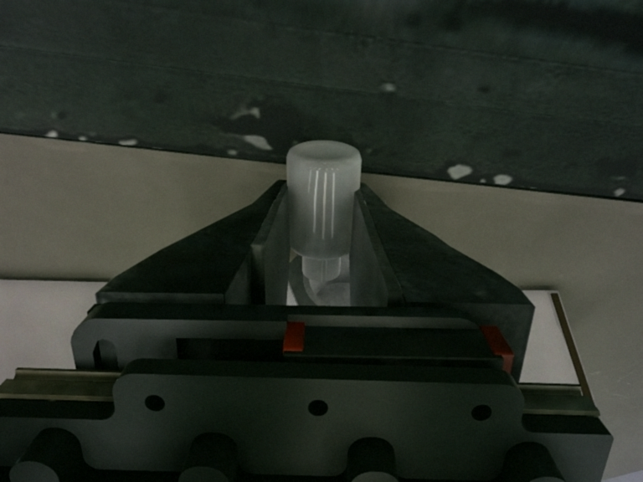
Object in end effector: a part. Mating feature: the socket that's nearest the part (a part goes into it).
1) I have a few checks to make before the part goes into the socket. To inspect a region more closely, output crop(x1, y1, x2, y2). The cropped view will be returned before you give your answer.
crop(220, 140, 470, 390)
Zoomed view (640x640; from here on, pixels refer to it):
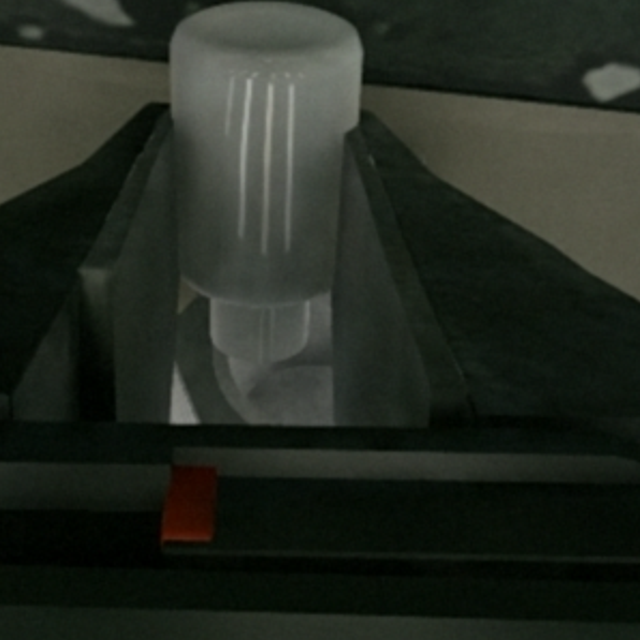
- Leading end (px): (259, 335)
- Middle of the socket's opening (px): (322, 352)
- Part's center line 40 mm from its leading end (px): (268, 26)
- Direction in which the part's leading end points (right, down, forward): [-0.02, 0.87, 0.50]
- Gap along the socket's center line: 7.0 mm
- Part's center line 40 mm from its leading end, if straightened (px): (261, 125)
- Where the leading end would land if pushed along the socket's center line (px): (259, 363)
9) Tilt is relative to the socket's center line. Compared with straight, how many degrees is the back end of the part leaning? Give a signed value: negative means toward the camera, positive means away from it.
+26°
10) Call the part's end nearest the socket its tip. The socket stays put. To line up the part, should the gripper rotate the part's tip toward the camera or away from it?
Rotate the tip 26° away from the camera.
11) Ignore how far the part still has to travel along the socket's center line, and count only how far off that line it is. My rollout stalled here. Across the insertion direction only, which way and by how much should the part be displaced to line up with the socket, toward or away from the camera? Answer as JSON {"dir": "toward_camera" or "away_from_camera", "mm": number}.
{"dir": "away_from_camera", "mm": 2.2}
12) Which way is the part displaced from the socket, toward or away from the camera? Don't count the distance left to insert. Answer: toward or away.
toward
